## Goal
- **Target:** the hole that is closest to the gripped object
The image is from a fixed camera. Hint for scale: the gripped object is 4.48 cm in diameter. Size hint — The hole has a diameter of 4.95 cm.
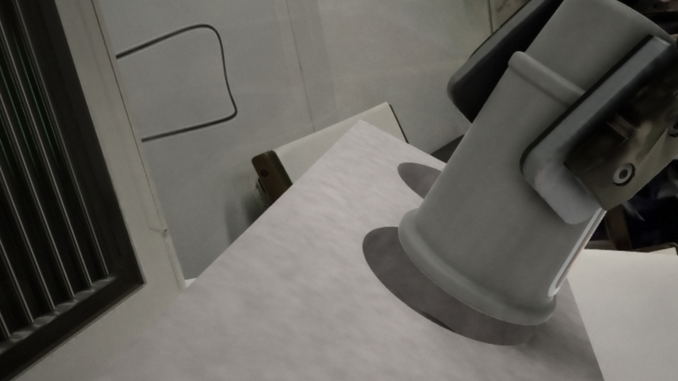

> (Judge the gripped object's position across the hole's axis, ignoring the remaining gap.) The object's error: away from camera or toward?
Away from the camera.

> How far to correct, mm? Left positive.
3.6 mm

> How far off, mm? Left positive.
-3.6 mm

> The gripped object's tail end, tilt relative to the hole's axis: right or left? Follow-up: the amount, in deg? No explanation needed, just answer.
1° right

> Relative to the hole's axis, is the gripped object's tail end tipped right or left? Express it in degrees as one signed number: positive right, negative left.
1

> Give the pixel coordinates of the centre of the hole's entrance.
[452, 280]

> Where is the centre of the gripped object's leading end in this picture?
[474, 269]

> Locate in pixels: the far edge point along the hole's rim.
[469, 252]

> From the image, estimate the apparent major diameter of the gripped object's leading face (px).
177

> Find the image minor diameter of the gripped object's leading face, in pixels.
67

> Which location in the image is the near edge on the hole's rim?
[427, 319]

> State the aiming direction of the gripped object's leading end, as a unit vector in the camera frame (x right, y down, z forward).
[-0.48, 0.82, 0.30]

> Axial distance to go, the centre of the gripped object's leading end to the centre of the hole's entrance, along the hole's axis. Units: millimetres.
5.4 mm

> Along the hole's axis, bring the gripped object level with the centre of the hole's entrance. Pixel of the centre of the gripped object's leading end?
[465, 286]
